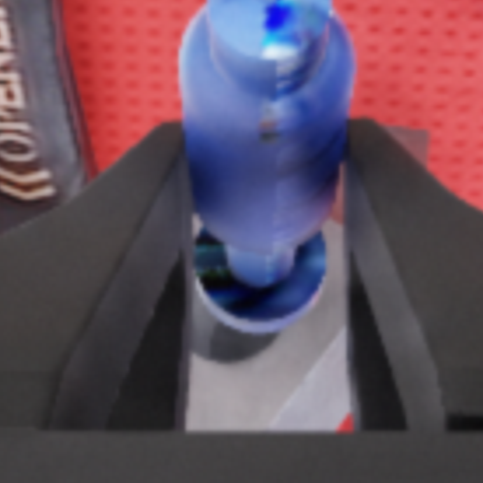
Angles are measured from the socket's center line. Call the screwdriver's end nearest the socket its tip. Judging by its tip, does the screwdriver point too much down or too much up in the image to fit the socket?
up

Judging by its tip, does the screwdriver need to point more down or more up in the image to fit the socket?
down

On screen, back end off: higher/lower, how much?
Lower, 3°

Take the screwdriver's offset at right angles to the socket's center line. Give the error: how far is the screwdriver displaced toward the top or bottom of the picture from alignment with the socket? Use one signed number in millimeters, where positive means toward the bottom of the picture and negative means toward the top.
+2.3 mm

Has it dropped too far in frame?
Yes

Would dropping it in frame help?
No

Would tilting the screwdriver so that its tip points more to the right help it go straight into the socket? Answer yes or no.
yes

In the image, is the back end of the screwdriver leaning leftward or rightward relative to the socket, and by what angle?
Rightward, 13°

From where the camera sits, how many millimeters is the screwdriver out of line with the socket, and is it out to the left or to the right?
8.3 mm, to the right
